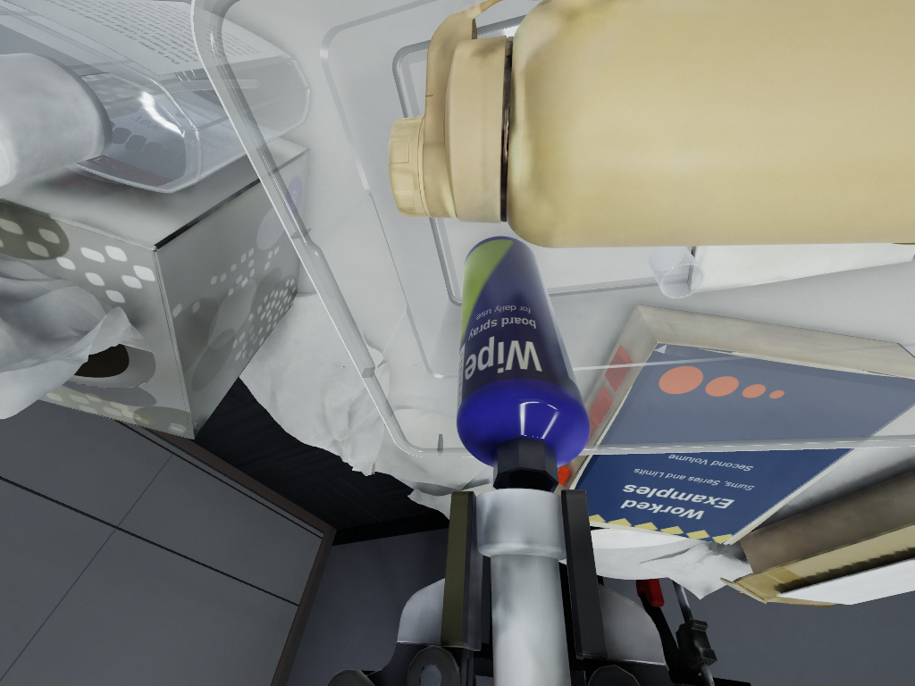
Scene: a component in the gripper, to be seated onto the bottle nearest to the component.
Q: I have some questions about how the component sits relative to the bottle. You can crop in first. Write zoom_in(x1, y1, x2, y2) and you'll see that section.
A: zoom_in(340, 346, 680, 686)
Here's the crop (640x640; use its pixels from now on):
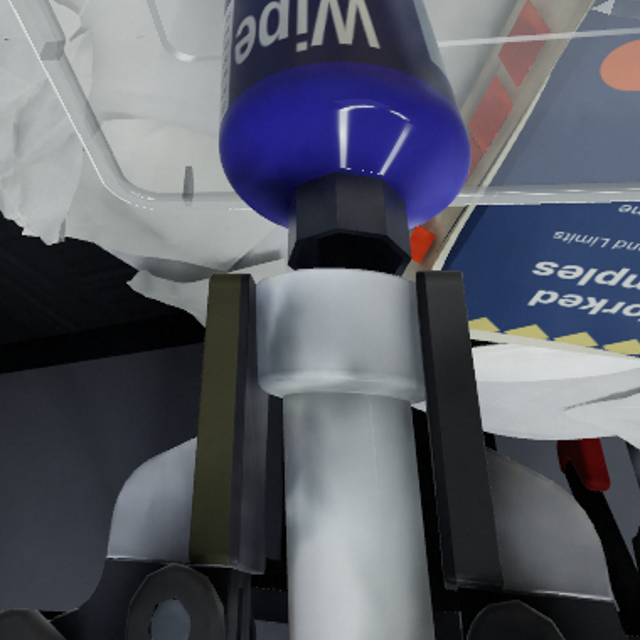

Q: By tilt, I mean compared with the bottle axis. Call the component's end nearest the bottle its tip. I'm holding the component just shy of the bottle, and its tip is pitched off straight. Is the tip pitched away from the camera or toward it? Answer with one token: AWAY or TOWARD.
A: TOWARD

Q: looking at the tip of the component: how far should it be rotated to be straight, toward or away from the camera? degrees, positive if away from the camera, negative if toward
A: +13°

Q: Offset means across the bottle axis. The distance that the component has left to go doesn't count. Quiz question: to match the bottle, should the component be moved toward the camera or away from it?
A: Away from it
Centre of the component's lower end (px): [338, 290]
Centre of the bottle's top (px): [348, 261]
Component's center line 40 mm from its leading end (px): [348, 601]
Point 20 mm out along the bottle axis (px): [352, 375]
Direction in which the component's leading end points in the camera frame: [0.06, -0.81, 0.59]

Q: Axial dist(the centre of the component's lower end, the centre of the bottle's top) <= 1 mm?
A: No
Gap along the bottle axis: 9.7 mm
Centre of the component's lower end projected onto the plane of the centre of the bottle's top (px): [337, 238]
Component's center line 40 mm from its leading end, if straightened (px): [346, 596]
